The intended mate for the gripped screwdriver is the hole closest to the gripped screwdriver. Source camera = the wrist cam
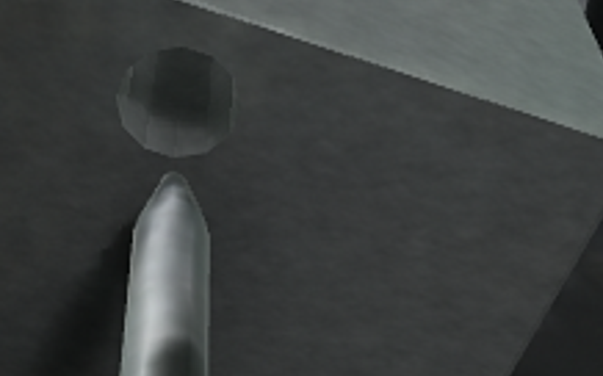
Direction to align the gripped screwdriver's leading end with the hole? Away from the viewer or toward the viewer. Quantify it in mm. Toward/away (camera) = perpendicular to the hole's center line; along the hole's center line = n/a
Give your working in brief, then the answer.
Leading end at [173, 181], hole at [178, 103]
Gap along the axis ≈ 5.7 mm
Pushed straight in, it lands at [177, 149]
Its miss has a component of 45.7 px away from the viewer
Scale that way ≈ 9.51 px/mm
Offset = 45.7 / 9.51 = 4.8 mm
So: 4.8 mm toward
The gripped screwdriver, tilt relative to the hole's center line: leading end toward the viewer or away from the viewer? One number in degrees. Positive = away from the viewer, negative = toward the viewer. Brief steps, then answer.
If it were straight, the gripped screwdriver would be seen about 32° from end-on
It's seen about 30° from end-on
Its rear end leans 32 - 30 = 2° toward the viewer, so its leading end points away from the viewer
So: 2
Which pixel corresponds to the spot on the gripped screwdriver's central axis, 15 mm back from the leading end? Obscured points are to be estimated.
[169, 276]
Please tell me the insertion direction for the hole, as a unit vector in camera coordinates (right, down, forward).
[0.07, -0.50, 0.86]
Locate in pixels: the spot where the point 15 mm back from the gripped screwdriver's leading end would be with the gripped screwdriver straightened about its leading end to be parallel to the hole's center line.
[164, 279]
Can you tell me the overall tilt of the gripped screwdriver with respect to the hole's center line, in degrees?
2
